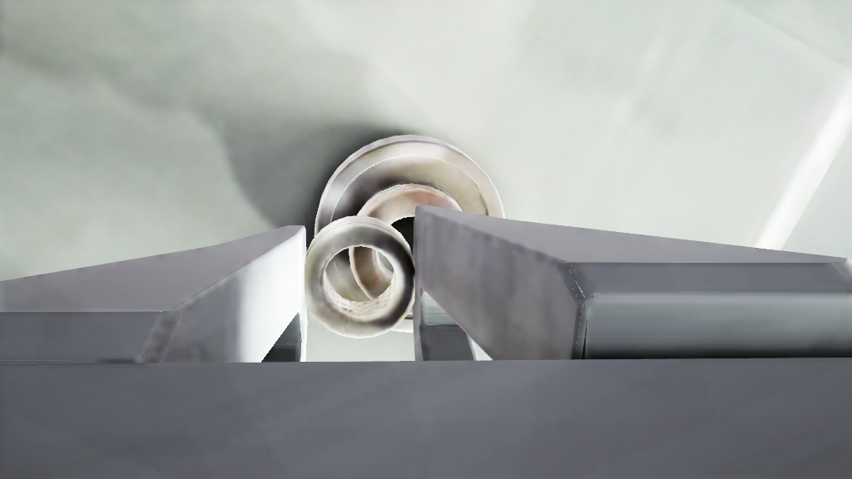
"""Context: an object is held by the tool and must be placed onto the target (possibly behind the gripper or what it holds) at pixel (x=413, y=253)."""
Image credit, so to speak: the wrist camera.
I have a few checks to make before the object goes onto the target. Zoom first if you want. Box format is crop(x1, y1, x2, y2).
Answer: crop(120, 19, 580, 479)
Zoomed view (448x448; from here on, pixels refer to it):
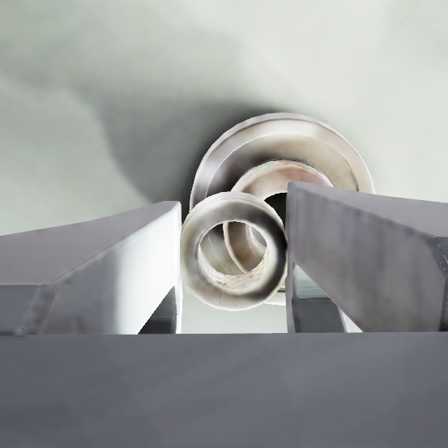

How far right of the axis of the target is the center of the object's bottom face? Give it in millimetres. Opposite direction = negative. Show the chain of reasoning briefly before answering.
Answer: Leading end at (233, 243), target at (286, 228)
Gap along the axis ≈ 1.9 mm
Pushed straight on, it lands at (233, 240)
Its miss has a component of 52.8 px left
Scale that way ≈ 6.62 px/mm
Offset = 52.8 / 6.62 = 8.0 mm
Final answer: -8.0

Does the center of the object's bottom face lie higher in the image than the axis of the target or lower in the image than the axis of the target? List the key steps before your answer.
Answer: Leading end at (233, 243), target at (286, 228)
Gap along the axis ≈ 1.9 mm
Pushed straight on, it lands at (233, 240)
Its miss has a component of 11.1 px down in the image
Scale that way ≈ 6.46 px/mm
Offset = 11.1 / 6.46 = 1.7 mm
Final answer: lower
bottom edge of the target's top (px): (286, 289)
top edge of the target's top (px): (286, 165)
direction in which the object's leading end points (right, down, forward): [-0.08, -0.19, 0.98]
